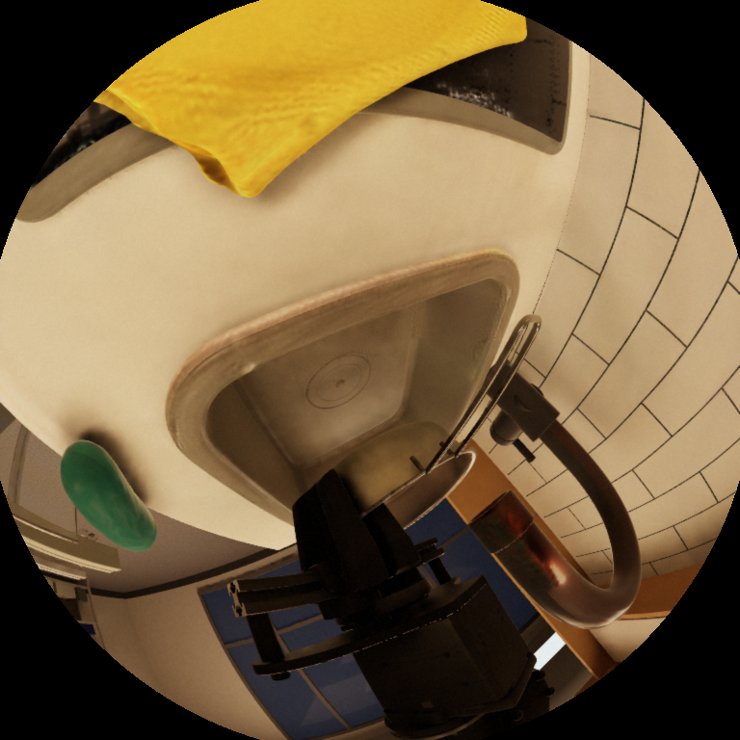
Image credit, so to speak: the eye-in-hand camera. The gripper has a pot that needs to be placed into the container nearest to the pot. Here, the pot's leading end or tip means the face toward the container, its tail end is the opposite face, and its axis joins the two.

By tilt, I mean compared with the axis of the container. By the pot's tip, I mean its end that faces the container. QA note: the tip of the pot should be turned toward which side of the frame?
Right
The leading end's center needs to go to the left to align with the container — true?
no
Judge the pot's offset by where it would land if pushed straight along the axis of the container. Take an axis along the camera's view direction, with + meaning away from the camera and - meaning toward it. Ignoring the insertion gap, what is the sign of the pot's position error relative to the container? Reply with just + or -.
-
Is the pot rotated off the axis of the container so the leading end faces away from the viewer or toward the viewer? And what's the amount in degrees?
away, 5.1 degrees
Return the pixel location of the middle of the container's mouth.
x=388, y=449
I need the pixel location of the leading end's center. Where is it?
x=377, y=473
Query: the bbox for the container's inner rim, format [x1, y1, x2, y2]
[168, 267, 522, 529]
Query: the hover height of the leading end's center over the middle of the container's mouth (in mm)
15.6 mm
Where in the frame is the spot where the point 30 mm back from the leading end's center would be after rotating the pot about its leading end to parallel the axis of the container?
x=407, y=515
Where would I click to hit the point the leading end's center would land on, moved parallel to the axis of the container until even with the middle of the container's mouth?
x=363, y=452
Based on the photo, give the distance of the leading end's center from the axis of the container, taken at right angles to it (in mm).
24.7 mm
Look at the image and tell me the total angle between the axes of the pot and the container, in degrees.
5.4 degrees
